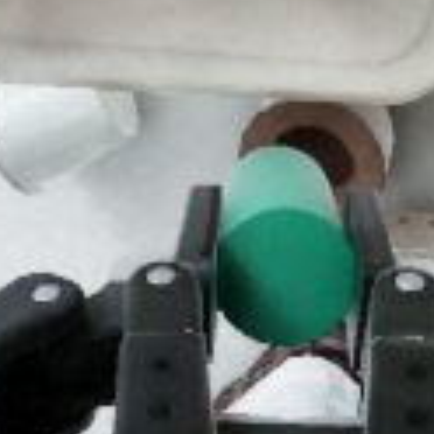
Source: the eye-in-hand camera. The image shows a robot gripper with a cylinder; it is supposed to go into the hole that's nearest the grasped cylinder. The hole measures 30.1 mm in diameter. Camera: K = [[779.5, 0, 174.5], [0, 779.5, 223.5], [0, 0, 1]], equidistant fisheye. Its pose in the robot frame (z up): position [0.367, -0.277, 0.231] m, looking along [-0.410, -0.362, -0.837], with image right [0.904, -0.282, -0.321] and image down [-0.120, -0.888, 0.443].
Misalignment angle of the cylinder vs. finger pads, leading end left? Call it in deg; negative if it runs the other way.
+1
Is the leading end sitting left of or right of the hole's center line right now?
Left
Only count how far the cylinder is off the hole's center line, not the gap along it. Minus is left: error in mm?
-5 mm
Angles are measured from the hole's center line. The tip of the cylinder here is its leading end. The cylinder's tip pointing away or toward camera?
away
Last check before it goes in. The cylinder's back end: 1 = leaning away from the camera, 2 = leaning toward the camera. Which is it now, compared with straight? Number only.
2
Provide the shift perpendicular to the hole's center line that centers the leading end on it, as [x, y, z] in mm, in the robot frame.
[-2.2, -11.5, 0.0]
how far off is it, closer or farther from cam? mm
closer, 11 mm
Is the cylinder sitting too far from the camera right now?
No
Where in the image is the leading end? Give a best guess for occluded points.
(277, 198)
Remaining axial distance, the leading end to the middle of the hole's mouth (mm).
Can't tell exactly from this far: about 38 to 65 mm. A closer look would help.
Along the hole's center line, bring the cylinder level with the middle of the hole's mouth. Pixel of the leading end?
(308, 135)
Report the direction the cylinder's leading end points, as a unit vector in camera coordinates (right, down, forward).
[0.11, -0.28, 0.96]
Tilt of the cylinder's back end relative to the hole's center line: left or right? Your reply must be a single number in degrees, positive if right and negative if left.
+8
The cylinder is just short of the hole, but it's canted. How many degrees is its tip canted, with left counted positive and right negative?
+8°
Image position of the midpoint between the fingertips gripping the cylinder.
(282, 227)
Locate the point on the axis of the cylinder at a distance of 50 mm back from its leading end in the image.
(281, 259)
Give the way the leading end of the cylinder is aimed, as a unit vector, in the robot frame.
[-0.26, -0.13, -0.96]
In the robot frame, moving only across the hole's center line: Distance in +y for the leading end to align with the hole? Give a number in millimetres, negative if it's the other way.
-12
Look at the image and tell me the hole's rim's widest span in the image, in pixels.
92 px
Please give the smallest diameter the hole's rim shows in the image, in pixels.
82 px
